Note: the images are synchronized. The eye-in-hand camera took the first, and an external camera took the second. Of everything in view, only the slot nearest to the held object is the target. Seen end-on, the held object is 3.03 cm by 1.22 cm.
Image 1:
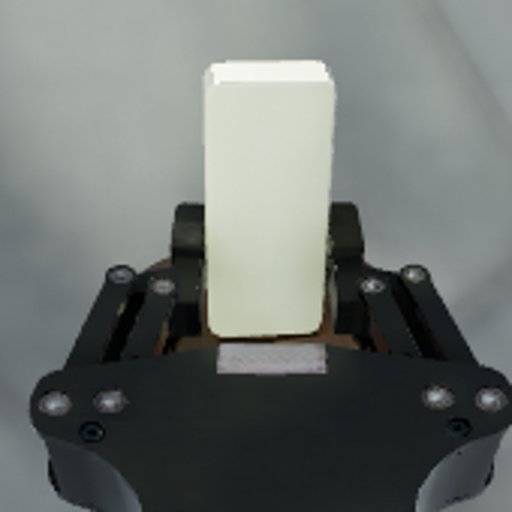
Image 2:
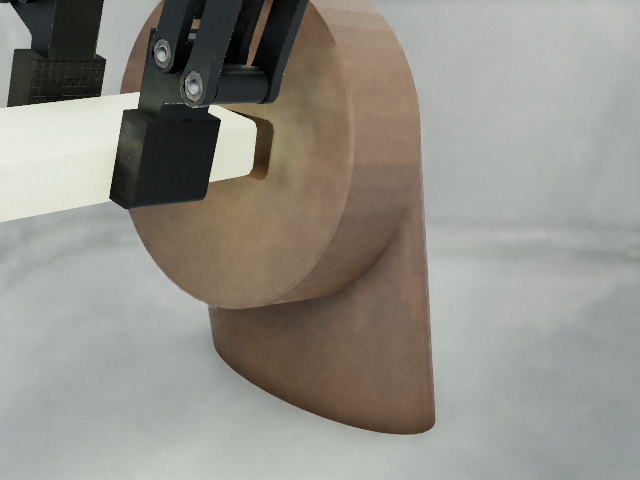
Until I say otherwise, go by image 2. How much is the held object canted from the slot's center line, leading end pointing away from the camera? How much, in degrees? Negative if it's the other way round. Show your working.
Leading end at (217, 129)
50 mm back along its center line: (16, 159)
If it were straight, that would be at (23, 126)
The difference has a component of 9.8 px away from the camera
At about 3.0 px/mm, that's 9.8 / 3.0 = 3.3 mm
Its rear end leans asin(3.3 / 50) = 4° that way, so its leading end points towards the camera
=> -4
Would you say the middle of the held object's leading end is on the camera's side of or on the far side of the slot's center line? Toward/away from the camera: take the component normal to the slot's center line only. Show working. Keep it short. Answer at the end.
Image 2: leading end at (217, 129), slot at (221, 137)
Image 1: leading end at (264, 323), slot at (270, 324)
Let g be the gap along the axis, d the offset away from image 2's camera, and s the offset downward in image 2
s ≈ -1.9 mm
In image 2 it looks 0.9 mm out along the axis: 0.73 g + 0.68 d = 0.9
In image 1 it looks -1.7 mm across the axis (right is positive): 0.93 d - 0.36 s = -1.7
Solving: g = 3.6 mm, d = -2.6 mm
=> camera's side
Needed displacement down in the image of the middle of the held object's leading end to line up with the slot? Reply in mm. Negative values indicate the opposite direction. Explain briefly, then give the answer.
Leading end at (217, 129), slot at (221, 137)
Gap along the axis ≈ 3.7 mm
Pushed straight in, it lands at (229, 129)
Its miss has a component of 8.7 px up in the image
Scale that way ≈ 4.48 px/mm
Offset = 8.7 / 4.48 = 1.9 mm
=> 1.9
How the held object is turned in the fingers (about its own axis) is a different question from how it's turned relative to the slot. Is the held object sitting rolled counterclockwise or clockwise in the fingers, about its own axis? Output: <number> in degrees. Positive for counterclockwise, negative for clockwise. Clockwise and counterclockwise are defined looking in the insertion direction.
3
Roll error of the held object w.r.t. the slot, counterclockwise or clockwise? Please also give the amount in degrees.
clockwise, 5°
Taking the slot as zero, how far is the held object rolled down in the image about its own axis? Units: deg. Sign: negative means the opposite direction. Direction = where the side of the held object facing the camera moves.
5
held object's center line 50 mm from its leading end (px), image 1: (267, 175)
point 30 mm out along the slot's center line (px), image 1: (271, 253)
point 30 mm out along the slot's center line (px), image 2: (115, 137)
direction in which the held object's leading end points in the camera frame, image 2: [0.71, -0.18, 0.68]
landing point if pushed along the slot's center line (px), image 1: (264, 331)
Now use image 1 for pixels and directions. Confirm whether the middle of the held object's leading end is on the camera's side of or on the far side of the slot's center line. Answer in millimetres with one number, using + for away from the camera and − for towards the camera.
-2.7
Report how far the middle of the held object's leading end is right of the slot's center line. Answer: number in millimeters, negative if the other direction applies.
-1.8
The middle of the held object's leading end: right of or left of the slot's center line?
left
